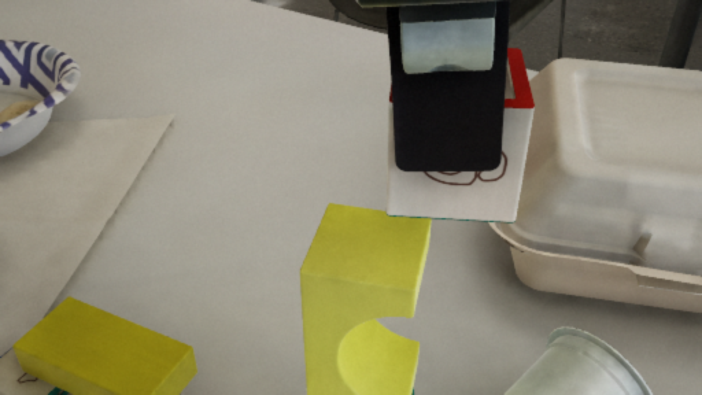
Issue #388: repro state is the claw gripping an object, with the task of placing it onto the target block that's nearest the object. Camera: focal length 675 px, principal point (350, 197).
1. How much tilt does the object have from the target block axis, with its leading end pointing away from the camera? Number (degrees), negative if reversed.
-0.4

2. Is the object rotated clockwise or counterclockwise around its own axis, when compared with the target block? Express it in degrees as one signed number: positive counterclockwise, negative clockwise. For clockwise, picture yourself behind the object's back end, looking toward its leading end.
7.3

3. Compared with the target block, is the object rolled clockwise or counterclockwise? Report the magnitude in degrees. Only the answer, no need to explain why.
7.3° counterclockwise

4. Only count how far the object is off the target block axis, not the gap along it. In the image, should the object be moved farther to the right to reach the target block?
No

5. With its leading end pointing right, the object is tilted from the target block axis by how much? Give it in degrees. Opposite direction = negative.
1.1

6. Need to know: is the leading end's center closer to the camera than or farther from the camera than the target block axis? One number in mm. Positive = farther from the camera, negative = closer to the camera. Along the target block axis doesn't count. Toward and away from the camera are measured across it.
4.4

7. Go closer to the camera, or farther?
Closer.

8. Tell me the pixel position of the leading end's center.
(449, 183)

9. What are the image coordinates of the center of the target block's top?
(368, 242)

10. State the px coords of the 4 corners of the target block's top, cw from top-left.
(328, 201), (432, 216), (415, 290), (297, 270)

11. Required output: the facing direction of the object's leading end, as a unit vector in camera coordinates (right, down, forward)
[0.01, 0.81, 0.59]

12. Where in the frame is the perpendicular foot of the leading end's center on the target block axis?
(370, 188)

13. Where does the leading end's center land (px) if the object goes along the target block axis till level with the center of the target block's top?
(443, 237)
